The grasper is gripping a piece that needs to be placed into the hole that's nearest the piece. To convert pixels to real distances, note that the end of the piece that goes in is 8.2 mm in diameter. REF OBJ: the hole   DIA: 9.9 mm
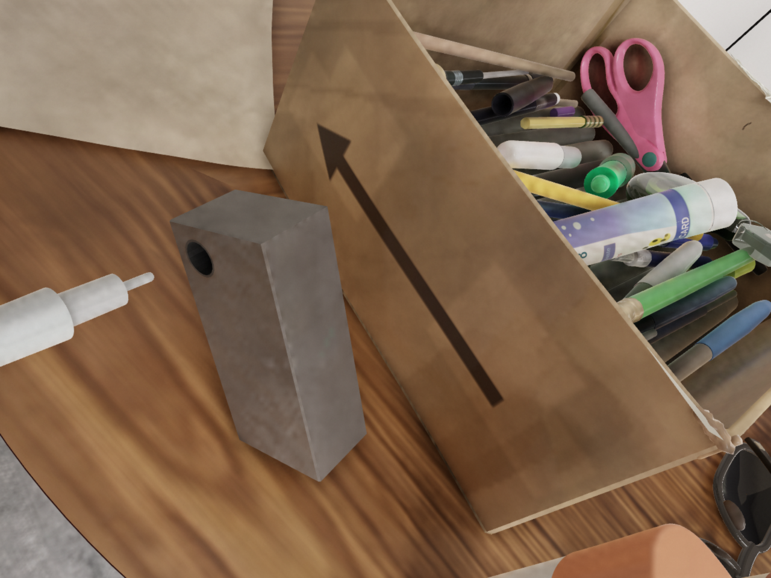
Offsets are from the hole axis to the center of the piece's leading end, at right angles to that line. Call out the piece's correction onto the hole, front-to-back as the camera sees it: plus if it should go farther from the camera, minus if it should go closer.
-3.2 mm

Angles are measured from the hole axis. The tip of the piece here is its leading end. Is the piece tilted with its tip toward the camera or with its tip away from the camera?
It's tilted 4° with its tip away from the camera.

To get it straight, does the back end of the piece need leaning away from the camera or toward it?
Away from the camera

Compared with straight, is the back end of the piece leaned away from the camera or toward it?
Toward the camera

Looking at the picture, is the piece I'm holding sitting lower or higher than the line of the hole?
higher

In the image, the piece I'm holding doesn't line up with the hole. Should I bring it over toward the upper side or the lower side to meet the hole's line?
lower

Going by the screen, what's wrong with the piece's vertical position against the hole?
It's high

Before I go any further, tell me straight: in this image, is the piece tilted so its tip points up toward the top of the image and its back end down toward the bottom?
No

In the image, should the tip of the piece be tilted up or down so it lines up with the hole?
up
